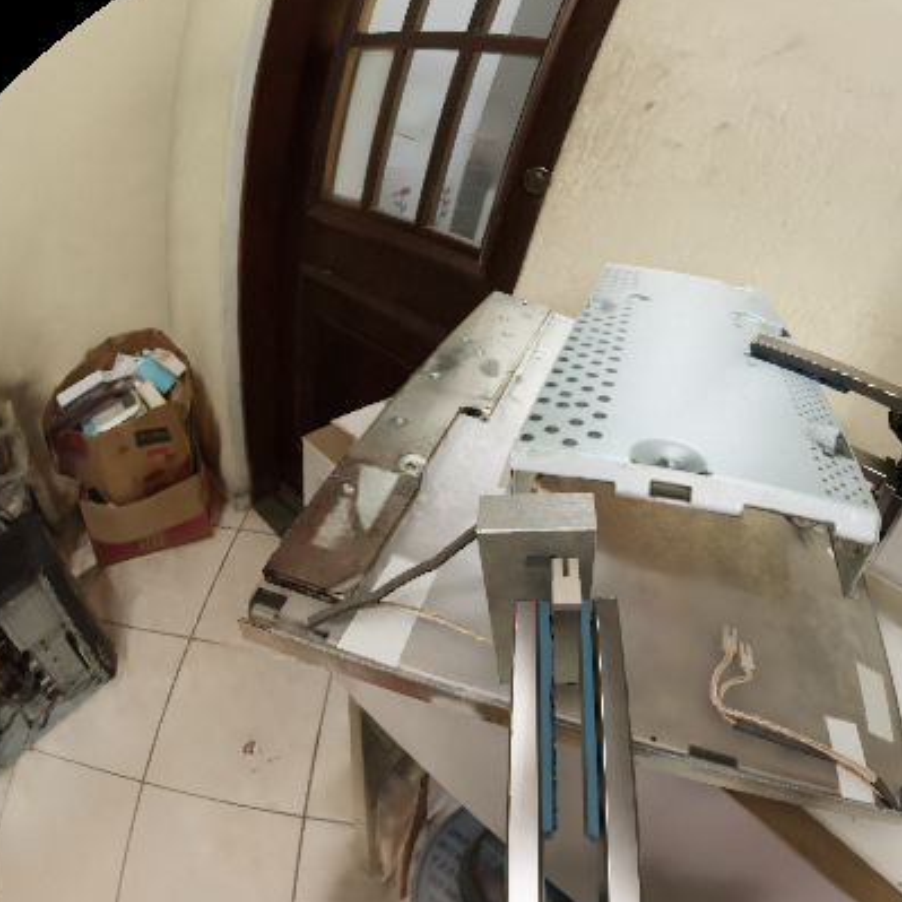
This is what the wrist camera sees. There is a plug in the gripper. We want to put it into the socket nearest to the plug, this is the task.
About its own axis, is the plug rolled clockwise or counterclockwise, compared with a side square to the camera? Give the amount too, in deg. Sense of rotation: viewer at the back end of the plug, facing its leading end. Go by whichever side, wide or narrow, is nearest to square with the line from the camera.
Hard to tell from this view: somewhere between 25 deg clockwise and 4 deg counterclockwise. A closer look or another angle would help.

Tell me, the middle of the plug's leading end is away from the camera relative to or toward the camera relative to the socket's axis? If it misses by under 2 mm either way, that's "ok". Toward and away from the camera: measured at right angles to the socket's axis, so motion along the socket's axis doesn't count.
ok

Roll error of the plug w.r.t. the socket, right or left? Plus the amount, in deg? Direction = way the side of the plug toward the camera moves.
Hard to tell from this view: probably between 18 deg left and 11 deg right. A closer look or another angle would help.

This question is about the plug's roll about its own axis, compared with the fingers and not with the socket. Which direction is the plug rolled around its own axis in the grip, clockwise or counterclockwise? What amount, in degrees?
Unclear from this view: probably between 4 deg clockwise and 25 deg counterclockwise. A closer look or another angle would help.
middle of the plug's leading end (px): (565,561)
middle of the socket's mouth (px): (540,561)
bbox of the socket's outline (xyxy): [524, 554, 556, 567]
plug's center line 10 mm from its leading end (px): (566,595)

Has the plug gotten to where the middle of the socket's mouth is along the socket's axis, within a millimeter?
yes
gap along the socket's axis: 0.7 mm
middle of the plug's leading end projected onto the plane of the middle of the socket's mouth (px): (564,559)
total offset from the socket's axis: 5.9 mm
